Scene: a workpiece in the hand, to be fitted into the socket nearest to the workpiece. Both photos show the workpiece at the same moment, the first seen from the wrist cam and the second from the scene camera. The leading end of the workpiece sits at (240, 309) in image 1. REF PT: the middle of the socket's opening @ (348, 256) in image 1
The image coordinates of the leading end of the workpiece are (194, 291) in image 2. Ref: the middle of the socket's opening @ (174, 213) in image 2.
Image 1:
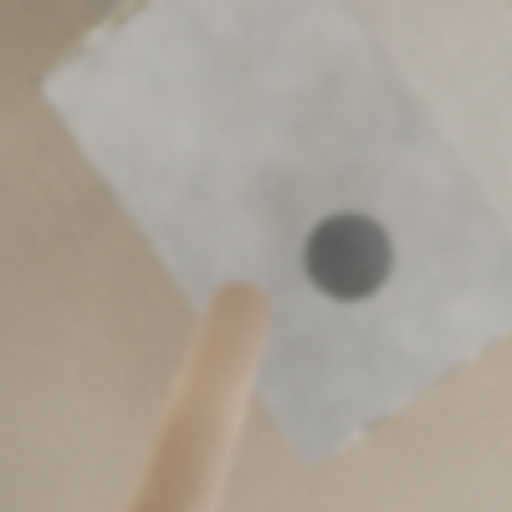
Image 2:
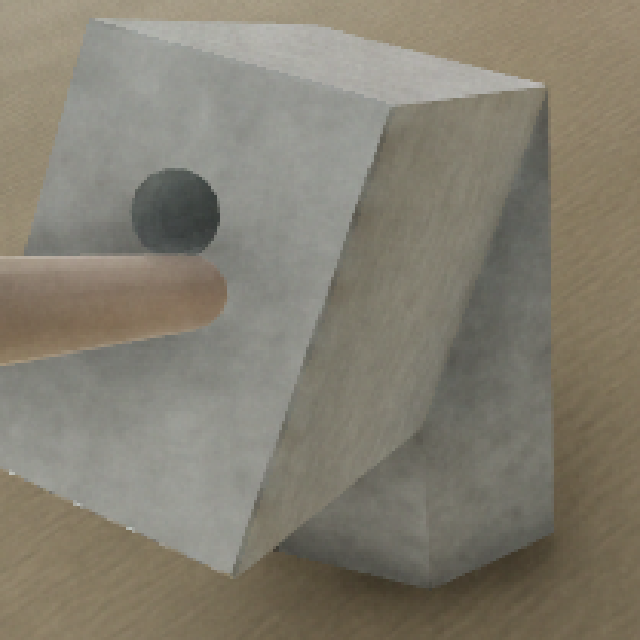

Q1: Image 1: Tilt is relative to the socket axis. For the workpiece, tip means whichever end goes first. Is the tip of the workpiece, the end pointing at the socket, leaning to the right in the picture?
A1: No
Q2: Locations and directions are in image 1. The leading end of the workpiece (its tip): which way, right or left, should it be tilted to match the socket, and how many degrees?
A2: Right, 4°
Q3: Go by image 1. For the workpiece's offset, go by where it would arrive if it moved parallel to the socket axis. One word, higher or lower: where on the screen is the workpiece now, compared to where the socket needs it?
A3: lower
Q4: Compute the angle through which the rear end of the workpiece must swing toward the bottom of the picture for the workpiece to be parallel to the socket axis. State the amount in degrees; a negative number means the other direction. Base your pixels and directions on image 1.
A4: -5
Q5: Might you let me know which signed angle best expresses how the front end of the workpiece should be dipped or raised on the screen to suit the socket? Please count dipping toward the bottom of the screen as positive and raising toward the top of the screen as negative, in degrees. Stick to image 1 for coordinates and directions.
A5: +5°
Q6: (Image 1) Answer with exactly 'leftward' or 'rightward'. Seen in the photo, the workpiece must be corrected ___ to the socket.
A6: rightward
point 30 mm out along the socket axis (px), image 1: (271, 366)
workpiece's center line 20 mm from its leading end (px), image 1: (204, 415)
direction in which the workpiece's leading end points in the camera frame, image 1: [0.18, -0.45, 0.88]
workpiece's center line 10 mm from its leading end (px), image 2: (124, 298)
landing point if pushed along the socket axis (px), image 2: (248, 272)
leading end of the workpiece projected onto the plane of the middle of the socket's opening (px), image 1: (262, 280)
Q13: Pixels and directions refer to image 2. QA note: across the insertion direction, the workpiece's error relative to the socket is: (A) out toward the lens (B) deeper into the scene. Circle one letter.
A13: A
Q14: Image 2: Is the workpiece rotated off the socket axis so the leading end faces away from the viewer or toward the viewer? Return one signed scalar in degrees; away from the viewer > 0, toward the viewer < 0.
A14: 4
